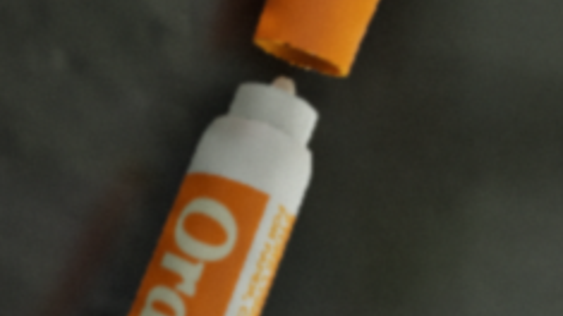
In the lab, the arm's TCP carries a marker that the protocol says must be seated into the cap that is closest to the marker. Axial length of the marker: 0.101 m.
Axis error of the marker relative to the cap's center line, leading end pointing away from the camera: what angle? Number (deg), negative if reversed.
12

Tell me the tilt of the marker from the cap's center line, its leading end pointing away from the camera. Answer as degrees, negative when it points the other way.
12
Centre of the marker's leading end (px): (286, 78)
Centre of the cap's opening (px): (300, 57)
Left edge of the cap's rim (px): (257, 41)
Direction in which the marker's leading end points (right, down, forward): [0.34, -0.89, 0.31]
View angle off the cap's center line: 80 deg
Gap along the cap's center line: 4 mm
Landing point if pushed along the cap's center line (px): (295, 55)
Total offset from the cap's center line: 1 mm
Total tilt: 12 deg
